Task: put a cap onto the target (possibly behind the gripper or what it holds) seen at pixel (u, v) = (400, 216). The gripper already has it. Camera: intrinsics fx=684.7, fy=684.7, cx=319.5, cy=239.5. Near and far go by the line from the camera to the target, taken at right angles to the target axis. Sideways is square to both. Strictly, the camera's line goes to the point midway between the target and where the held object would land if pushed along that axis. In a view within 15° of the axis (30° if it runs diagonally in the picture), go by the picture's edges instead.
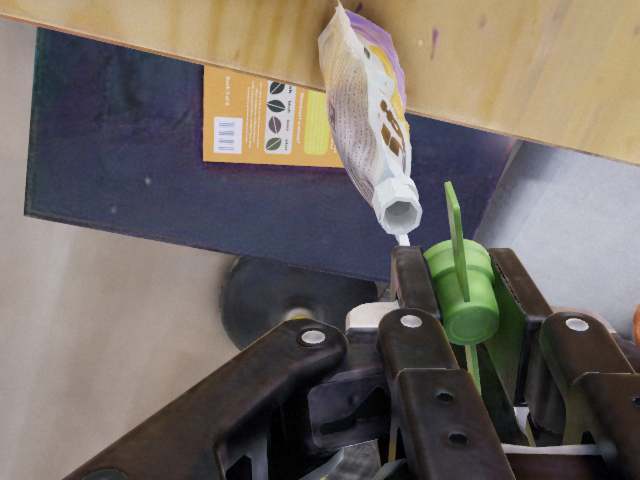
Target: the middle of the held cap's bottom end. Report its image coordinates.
[452, 266]

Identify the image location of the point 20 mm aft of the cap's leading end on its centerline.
[472, 327]

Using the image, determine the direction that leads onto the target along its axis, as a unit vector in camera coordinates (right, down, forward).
[-0.08, -0.50, 0.86]

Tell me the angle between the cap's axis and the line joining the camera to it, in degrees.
44 deg

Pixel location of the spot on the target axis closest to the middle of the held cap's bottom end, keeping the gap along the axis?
[421, 270]

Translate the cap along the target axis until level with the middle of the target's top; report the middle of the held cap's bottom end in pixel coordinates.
[427, 213]

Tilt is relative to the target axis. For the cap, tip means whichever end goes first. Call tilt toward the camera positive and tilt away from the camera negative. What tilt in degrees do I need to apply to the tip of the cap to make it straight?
-8°

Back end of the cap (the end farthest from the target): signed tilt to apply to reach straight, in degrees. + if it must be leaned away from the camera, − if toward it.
-8°

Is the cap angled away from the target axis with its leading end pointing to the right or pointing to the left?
Right

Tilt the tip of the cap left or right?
Left
